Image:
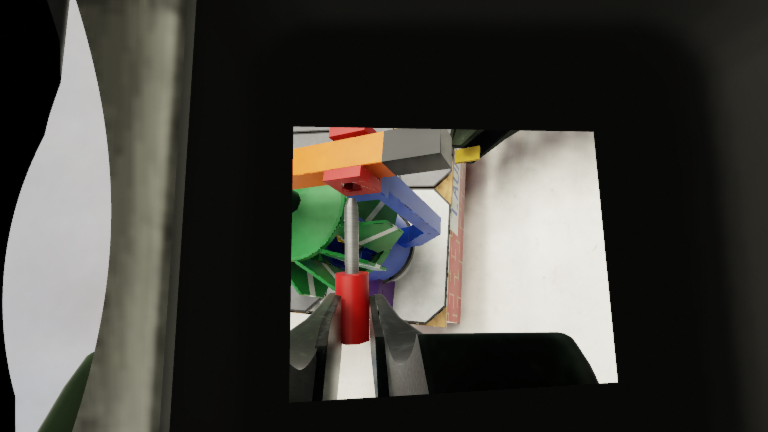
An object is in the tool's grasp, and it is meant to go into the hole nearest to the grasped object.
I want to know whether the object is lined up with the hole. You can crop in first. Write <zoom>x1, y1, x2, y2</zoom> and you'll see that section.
<zoom>290, 150, 410, 270</zoom>
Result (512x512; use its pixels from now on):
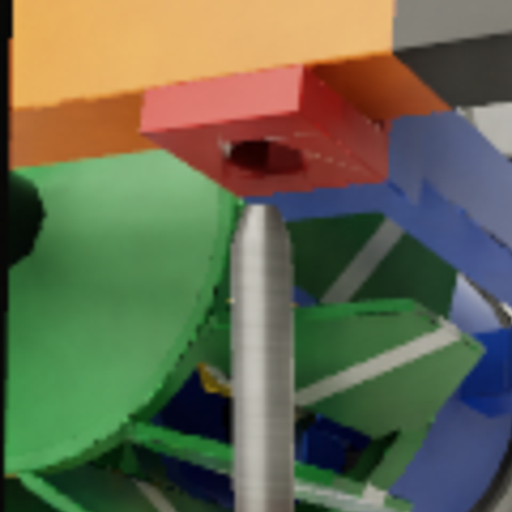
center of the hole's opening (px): (264, 158)
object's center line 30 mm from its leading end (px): (264, 504)
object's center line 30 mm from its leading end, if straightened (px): (229, 501)

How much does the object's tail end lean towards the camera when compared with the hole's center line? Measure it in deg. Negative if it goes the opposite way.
-15.1

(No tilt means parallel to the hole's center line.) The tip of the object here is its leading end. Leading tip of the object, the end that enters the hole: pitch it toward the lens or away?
Away

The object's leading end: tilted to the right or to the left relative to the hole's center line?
left

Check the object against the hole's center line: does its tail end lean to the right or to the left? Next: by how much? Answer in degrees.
right, 6.6°

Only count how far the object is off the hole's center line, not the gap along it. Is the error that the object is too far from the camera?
Yes

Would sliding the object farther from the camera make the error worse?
Yes
